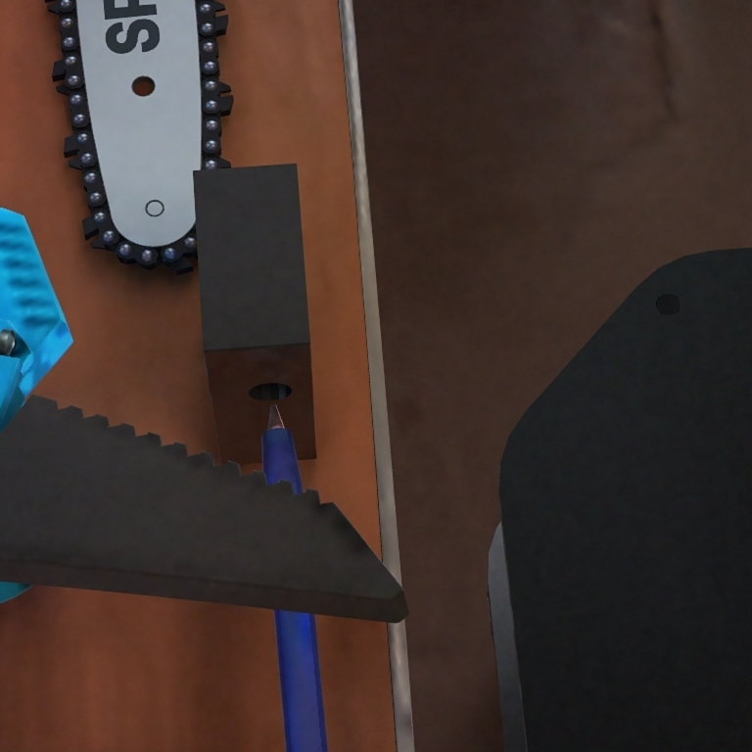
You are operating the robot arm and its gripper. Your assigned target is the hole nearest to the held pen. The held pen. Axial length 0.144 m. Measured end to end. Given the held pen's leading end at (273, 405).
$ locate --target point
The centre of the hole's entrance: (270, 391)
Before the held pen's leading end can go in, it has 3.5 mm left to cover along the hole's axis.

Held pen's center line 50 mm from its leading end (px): (297, 596)
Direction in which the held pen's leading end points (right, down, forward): [-0.13, -0.87, 0.47]
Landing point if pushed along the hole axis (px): (272, 391)
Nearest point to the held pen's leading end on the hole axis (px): (271, 405)
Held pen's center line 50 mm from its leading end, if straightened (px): (287, 603)

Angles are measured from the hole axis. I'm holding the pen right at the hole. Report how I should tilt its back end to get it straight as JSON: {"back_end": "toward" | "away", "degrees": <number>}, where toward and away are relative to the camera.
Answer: {"back_end": "away", "degrees": 5}

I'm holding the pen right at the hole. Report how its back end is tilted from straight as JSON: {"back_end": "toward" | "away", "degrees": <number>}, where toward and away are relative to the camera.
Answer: {"back_end": "toward", "degrees": 5}

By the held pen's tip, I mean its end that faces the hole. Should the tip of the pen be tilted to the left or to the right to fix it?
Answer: The tip should be tilted to the right.

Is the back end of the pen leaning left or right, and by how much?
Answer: Right, 3°
